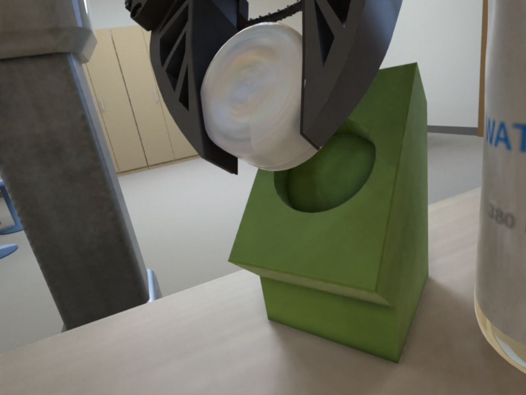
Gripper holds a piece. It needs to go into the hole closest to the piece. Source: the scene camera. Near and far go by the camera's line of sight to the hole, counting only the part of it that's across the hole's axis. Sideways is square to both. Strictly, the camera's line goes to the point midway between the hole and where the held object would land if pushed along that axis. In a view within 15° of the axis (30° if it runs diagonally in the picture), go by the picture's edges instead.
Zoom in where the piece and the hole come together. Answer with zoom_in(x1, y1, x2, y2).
zoom_in(180, 10, 420, 250)
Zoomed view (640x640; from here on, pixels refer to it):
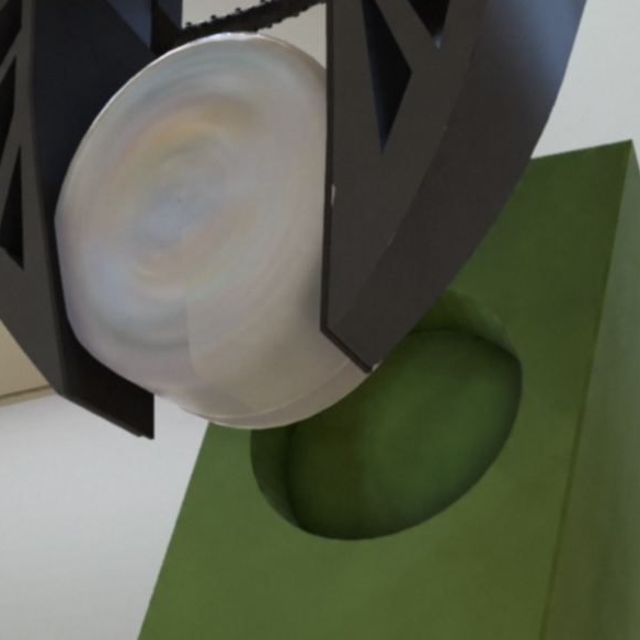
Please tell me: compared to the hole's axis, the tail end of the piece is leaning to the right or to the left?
left
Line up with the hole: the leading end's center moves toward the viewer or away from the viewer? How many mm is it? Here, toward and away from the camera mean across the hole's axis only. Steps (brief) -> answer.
Leading end at (273, 270), hole at (374, 407)
Gap along the axis ≈ 33.3 mm
Pushed straight in, it lands at (377, 403)
Its miss has a component of 1.3 px away from the viewer
Scale that way ≈ 4.99 px/mm
Offset = 1.3 / 4.99 = 0.3 mm
Final answer: toward, 0.3 mm
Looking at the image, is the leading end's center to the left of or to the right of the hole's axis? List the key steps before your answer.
Leading end at (273, 270), hole at (374, 407)
Gap along the axis ≈ 33.3 mm
Pushed straight in, it lands at (377, 403)
Its miss has a component of 4.7 px to the right
Scale that way ≈ 6.62 px/mm
Offset = 4.7 / 6.62 = 0.7 mm
Final answer: right
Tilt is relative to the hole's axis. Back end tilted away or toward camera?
toward
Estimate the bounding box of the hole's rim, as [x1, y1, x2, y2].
[250, 287, 521, 540]
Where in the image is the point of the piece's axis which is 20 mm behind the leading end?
(183, 203)
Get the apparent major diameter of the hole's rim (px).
296 px
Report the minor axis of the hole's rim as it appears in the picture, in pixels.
224 px
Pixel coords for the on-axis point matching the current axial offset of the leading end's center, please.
(269, 275)
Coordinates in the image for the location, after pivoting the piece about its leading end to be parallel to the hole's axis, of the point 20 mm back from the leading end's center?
(184, 157)
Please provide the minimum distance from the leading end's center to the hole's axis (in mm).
0.7 mm
